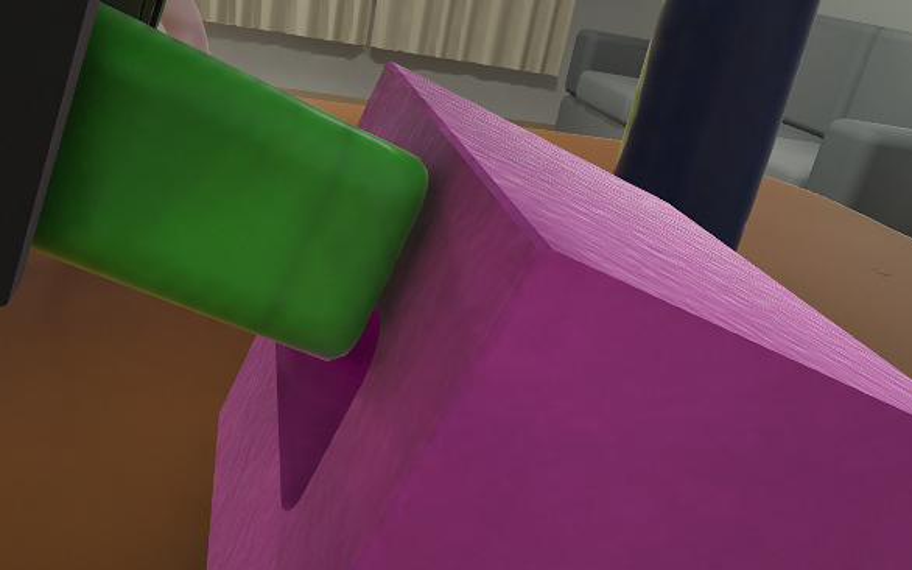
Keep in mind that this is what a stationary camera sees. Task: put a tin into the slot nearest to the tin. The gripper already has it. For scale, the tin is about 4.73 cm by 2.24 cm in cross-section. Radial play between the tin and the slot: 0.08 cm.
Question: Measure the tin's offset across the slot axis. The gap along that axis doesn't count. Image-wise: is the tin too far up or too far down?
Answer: Too far up
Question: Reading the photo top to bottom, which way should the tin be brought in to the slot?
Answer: Toward the bottom
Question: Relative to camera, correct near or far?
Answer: Far
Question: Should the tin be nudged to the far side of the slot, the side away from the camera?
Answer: Yes
